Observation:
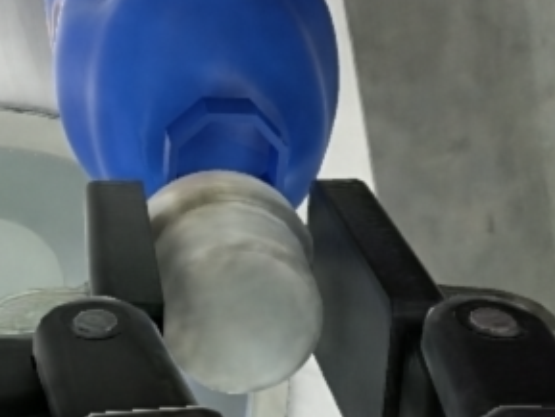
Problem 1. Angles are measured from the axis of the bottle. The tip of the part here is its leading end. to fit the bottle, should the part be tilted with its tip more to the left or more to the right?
right
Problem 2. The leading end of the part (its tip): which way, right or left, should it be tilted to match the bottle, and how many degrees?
Right, 3°
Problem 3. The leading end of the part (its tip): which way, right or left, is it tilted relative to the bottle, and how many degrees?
Left, 3°
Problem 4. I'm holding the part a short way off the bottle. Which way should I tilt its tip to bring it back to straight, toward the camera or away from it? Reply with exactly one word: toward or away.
toward
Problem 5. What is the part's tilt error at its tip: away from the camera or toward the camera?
The tip is off by 7° away from the camera.
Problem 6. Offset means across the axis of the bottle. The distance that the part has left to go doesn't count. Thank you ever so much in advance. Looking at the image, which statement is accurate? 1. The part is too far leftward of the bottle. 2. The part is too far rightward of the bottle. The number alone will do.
1
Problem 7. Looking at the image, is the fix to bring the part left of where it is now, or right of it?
The fix is to bring it right.
